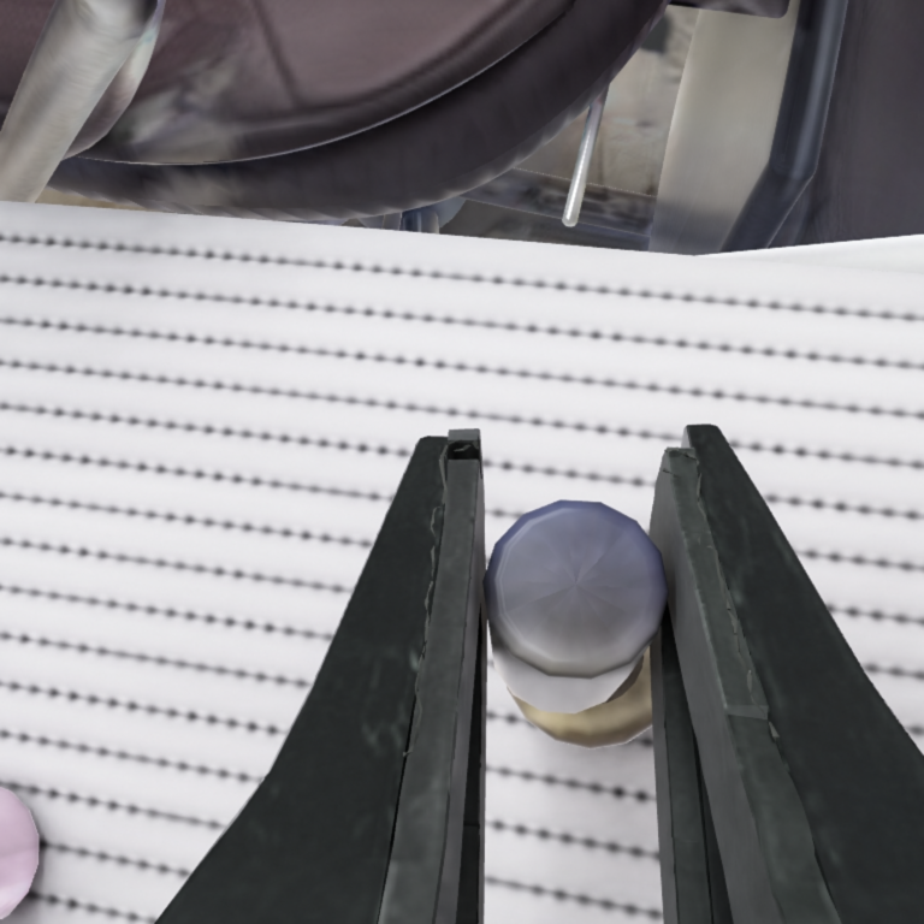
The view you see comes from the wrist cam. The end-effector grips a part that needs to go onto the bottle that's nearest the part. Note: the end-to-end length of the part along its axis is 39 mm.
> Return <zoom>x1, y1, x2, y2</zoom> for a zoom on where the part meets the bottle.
<zoom>440, 520, 690, 770</zoom>
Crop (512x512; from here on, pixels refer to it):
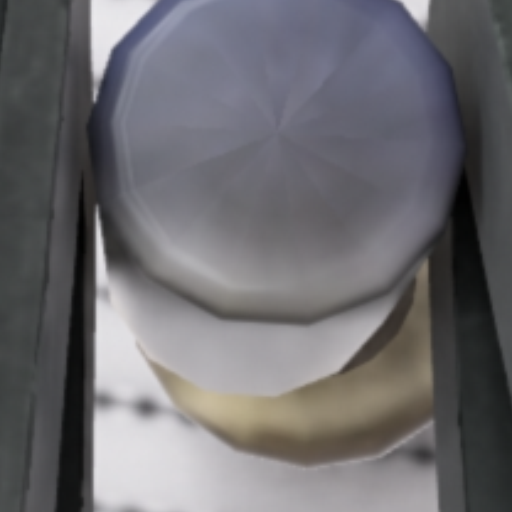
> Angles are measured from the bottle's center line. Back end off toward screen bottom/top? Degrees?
Toward screen top, 4°
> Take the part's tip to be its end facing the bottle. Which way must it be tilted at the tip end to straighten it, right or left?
right
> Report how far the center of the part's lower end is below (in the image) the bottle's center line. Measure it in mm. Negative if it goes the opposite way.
-1
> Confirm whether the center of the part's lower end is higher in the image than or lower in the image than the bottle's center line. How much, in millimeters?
1 mm higher
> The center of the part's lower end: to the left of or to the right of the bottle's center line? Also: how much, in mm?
3 mm left
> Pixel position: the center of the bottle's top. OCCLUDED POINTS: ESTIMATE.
[307, 266]
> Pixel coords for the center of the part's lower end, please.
[249, 250]
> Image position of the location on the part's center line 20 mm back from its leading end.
[261, 200]
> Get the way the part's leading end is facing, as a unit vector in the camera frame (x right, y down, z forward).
[0.07, 0.28, 0.96]
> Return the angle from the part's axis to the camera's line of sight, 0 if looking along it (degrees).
6
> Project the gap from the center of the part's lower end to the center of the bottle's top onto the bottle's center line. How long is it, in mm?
Can't tell exactly when looking along the axis: about 0 to 12 mm. A side view would settle it.
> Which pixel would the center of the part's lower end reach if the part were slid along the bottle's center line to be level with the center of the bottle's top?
[251, 251]
